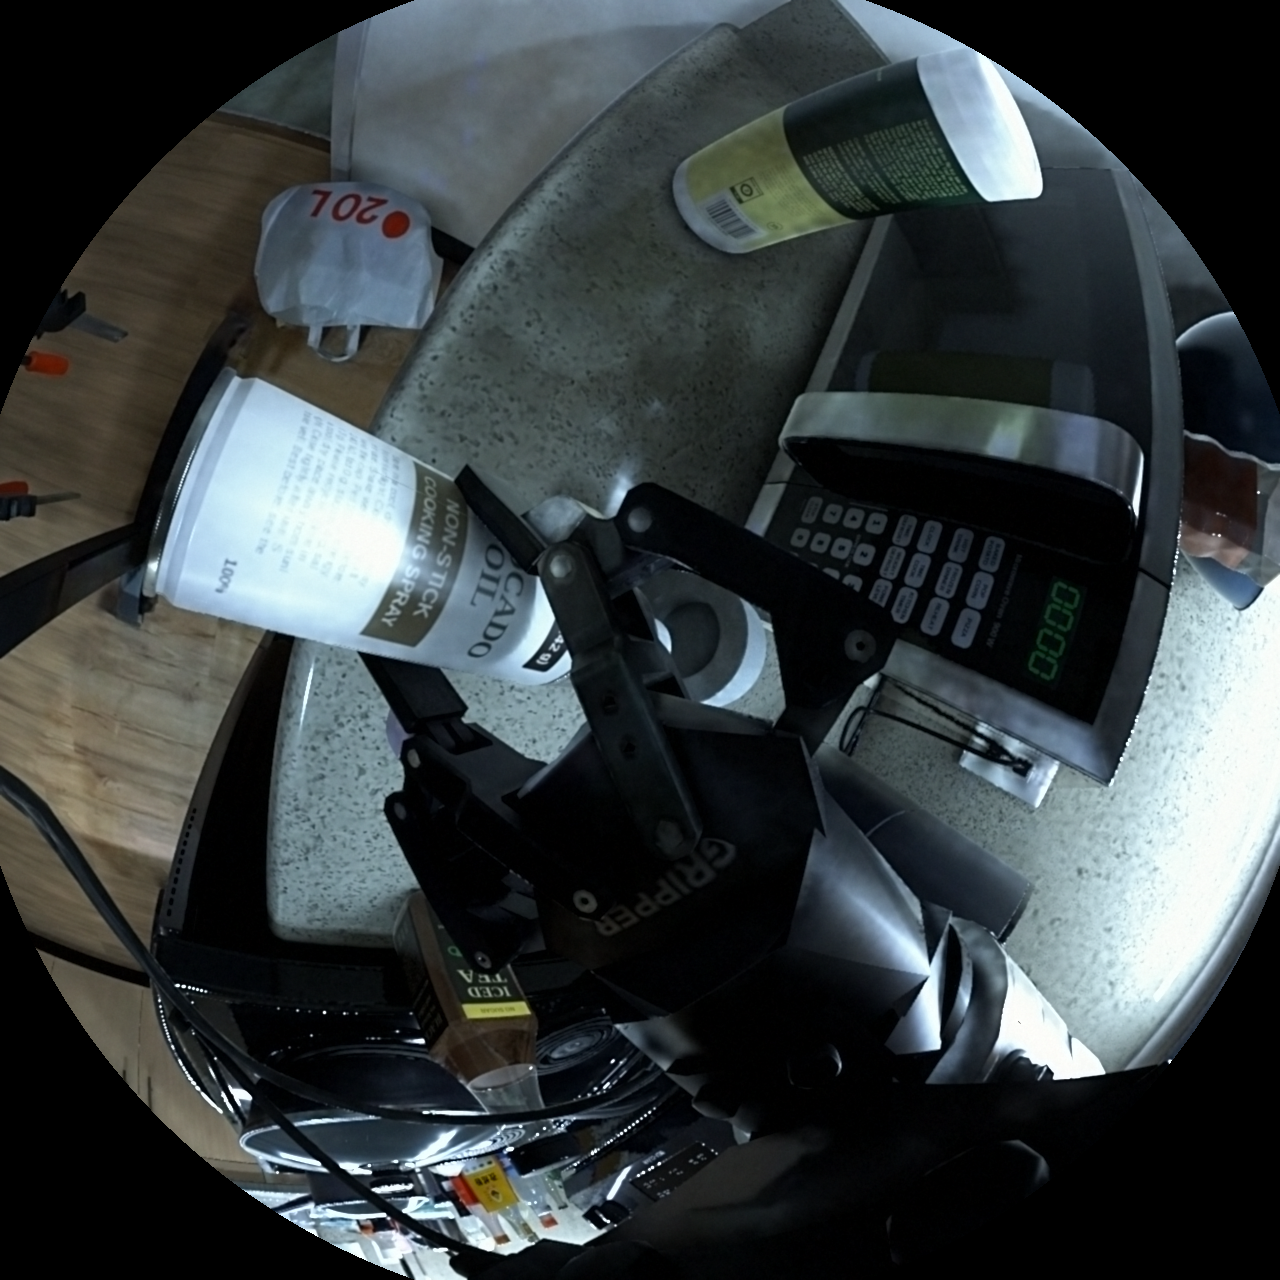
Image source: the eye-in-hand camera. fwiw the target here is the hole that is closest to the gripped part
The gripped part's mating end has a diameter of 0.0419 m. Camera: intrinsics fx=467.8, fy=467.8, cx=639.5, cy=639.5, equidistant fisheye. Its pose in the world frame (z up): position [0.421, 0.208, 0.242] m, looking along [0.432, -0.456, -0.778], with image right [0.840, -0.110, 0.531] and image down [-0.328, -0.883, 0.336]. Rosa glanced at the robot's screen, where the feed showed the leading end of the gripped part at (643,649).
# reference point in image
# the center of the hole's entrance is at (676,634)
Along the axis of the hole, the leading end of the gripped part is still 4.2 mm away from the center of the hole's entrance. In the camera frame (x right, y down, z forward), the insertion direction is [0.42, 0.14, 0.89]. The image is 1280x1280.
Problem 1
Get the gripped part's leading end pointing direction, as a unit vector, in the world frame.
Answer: [0.72, -0.61, -0.31]
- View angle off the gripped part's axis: 32°
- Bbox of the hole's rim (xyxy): [636, 590, 720, 679]

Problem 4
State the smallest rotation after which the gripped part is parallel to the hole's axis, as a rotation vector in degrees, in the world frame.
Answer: [4, 5, 0]
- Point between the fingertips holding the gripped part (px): (419,554)

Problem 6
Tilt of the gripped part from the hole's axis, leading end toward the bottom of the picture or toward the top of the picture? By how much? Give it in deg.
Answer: 1° down
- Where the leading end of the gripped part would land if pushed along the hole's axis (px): (647,650)

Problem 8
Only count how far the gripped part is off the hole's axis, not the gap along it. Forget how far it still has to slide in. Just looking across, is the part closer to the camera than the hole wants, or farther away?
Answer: farther away

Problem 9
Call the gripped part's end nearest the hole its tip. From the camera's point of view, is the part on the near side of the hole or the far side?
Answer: The far side.
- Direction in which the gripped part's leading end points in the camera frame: [0.51, 0.20, 0.84]
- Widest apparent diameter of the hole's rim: 89 px
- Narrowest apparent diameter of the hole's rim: 83 px

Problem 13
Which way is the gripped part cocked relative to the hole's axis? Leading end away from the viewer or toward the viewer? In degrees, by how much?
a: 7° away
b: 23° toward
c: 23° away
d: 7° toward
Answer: d

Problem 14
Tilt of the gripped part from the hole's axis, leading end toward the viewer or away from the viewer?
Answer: Toward
